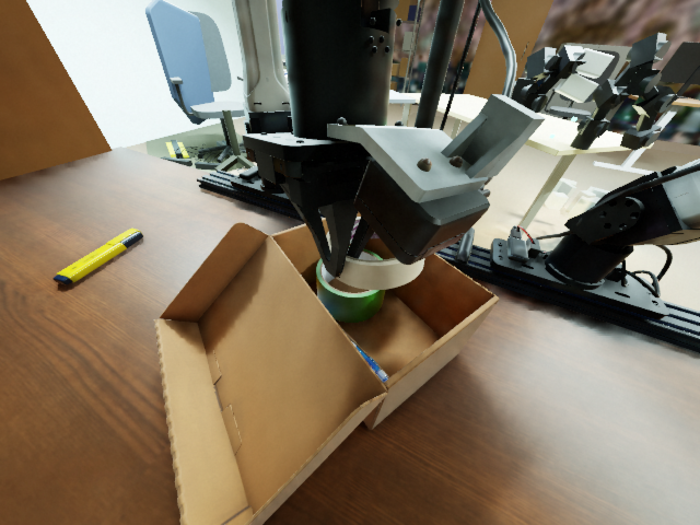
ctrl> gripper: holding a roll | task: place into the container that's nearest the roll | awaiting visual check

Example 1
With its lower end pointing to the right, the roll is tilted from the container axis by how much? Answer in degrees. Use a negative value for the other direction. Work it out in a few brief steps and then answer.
Lower end at (374, 258)
20 mm back along its center line: (374, 240)
If it were straight, that would be at (377, 242)
The difference has a component of 3.1 px to the left
At about 1.11 px/mm, that's 3.1 / 1.11 = 2.8 mm
Its rear end leans asin(2.8 / 20) = 8° that way, so its lower end points to the right
Answer: 8
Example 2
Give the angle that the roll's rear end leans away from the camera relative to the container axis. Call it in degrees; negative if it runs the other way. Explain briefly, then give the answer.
If it were straight, the roll would be seen about 49° from end-on
It's seen about 56° from end-on
Its rear end leans 56 - 49 = 7° further from the camera, so its lower end points nearer to the camera
Answer: 7
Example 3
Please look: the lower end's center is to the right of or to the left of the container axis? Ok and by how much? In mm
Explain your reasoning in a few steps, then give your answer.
Lower end at (374, 258), container at (372, 264)
Gap along the axis ≈ 8.9 mm
Pushed straight in, it lands at (373, 265)
Its miss has a component of 1.8 px to the right
Scale that way ≈ 1.02 px/mm
Offset = 1.8 / 1.02 = 1.8 mm
Answer: Right, 1.8 mm
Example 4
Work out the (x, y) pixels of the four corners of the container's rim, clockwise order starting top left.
(271, 237), (366, 206), (493, 297), (383, 384)
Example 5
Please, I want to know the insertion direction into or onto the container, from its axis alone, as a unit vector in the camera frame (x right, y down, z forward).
[-0.06, 0.73, 0.68]
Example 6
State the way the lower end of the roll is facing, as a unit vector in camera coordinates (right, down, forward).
[0.06, 0.82, 0.58]
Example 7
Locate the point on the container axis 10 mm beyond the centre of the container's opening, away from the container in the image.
(373, 256)
